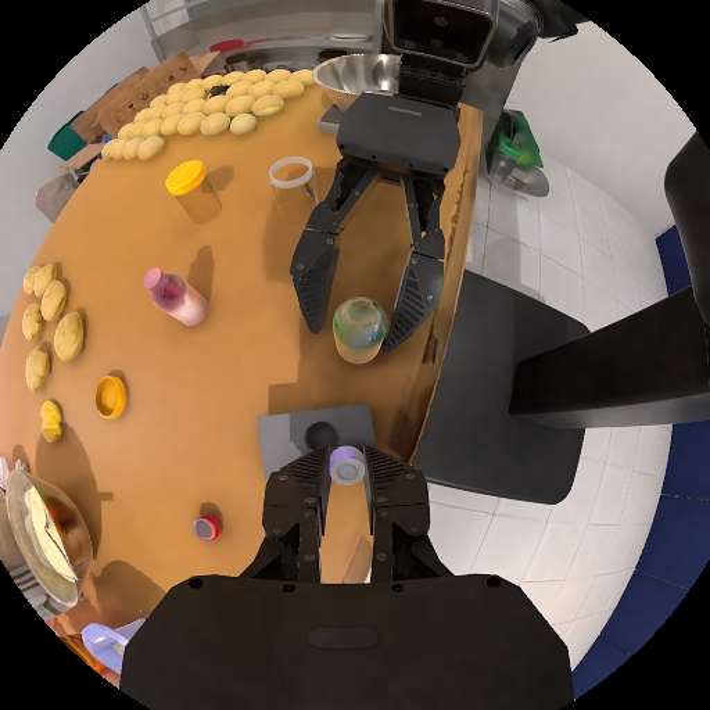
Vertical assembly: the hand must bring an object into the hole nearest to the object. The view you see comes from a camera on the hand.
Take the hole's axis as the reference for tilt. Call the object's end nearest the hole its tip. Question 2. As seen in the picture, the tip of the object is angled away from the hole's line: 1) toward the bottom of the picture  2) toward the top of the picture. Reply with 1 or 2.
2
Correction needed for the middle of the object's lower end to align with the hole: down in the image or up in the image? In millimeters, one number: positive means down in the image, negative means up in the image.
-14.6
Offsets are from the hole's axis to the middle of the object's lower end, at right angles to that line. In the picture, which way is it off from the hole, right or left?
right
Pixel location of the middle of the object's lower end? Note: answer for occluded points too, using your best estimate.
(346, 459)
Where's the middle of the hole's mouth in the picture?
(320, 437)
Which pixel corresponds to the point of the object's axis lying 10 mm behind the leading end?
(347, 467)
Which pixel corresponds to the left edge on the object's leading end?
(330, 459)
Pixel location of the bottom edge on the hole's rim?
(320, 454)
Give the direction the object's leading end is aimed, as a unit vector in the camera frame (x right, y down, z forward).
[-0.04, -0.18, 0.98]
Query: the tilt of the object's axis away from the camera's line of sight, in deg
32
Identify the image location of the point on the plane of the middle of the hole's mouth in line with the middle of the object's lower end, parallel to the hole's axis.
(346, 458)
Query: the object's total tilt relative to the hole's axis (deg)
23
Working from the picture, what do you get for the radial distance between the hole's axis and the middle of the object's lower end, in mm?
23.4
